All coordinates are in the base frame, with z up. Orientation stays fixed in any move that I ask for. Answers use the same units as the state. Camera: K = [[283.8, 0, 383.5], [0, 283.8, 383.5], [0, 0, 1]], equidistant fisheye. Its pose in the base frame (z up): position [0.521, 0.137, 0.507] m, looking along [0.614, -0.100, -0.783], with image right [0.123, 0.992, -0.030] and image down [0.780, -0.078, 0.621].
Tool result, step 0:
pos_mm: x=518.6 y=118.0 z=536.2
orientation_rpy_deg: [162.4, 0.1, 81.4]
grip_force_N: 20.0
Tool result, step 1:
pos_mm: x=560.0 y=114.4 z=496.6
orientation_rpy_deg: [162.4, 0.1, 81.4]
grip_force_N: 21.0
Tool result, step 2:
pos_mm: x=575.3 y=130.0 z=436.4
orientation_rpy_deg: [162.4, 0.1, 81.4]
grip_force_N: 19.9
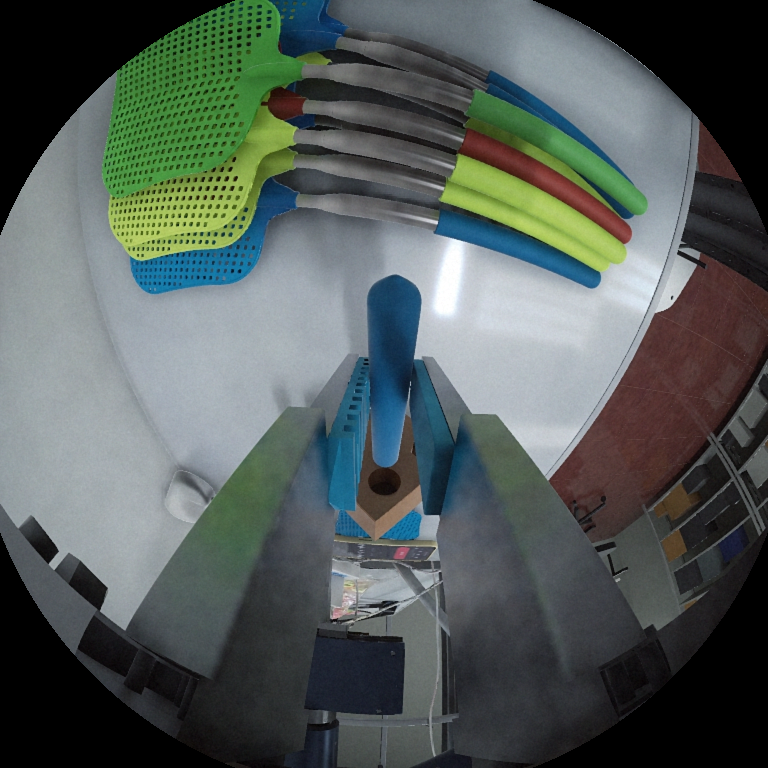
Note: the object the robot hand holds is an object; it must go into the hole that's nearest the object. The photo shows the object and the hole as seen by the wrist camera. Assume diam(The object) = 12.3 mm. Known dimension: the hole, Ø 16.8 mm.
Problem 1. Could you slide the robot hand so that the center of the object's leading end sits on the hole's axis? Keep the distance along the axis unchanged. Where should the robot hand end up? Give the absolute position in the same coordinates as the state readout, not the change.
x=575.4 y=130.3 z=440.5

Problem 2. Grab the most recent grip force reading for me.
19.9 N
